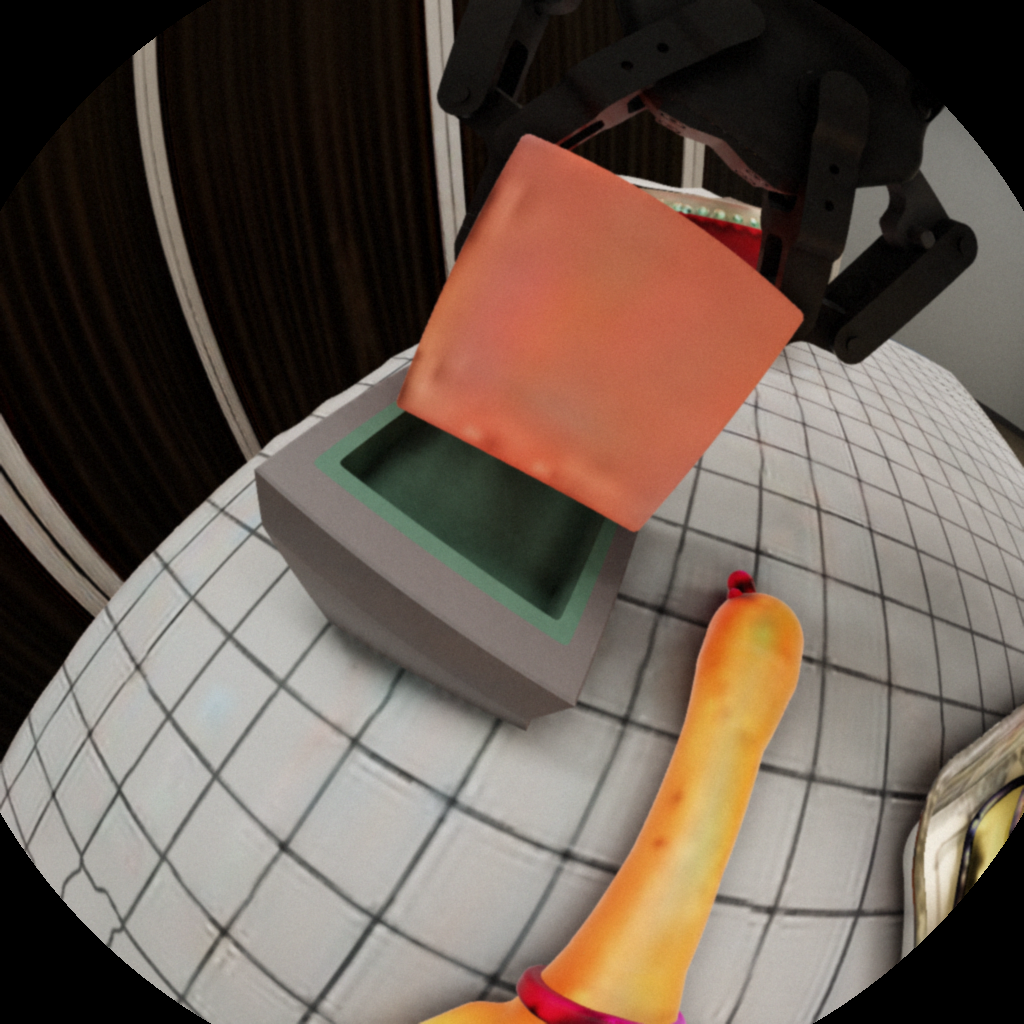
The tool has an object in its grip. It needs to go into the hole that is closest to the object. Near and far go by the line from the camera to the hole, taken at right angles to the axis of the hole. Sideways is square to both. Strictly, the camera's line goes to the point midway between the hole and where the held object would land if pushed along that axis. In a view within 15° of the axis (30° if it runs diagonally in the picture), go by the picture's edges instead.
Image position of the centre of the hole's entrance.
(505, 467)

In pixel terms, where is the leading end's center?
(535, 421)

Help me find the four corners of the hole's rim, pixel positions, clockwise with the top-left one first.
(337, 462), (470, 365), (623, 473), (558, 623)

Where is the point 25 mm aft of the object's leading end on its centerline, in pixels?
(576, 354)

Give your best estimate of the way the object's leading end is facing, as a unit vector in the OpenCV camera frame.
[-0.45, 0.70, 0.56]

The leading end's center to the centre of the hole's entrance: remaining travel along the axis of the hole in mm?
10 mm

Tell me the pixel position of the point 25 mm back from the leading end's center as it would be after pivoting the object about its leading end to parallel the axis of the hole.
(575, 360)

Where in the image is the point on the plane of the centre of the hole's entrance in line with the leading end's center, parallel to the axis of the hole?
(522, 442)

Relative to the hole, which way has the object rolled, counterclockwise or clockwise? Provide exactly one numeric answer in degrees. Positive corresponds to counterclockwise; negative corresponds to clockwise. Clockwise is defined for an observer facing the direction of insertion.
11

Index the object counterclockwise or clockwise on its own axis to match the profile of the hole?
clockwise

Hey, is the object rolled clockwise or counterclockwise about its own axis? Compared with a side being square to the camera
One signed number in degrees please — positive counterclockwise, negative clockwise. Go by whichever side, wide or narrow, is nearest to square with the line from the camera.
5

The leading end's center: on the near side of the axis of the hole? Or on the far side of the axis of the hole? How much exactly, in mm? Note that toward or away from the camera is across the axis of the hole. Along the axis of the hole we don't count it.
15 mm to the far side

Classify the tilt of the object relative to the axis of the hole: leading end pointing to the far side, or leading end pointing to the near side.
near side

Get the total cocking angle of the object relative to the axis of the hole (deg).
14
